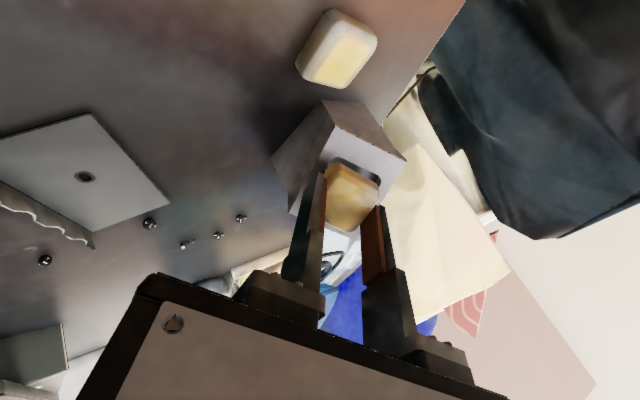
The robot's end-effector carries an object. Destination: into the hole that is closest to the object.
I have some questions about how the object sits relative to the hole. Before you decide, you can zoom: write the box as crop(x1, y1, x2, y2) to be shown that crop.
crop(240, 120, 390, 270)
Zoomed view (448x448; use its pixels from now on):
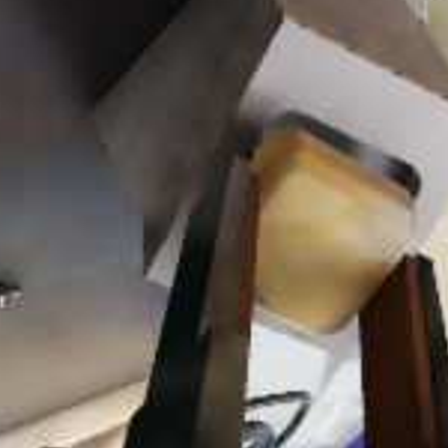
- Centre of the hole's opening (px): [313, 212]
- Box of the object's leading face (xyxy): [189, 115, 421, 317]
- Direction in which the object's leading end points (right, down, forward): [-0.06, -0.50, 0.87]
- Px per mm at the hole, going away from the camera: 4.4
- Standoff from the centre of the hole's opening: 3 mm
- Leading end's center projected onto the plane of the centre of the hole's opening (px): [302, 215]
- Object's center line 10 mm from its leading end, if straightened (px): [312, 246]
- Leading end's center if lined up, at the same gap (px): [316, 219]
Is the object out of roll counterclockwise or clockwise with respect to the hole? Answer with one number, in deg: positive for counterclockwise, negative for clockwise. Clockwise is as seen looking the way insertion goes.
-4
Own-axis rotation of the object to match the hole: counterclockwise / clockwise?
Counterclockwise
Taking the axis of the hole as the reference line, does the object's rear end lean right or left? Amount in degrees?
2° left
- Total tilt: 3°
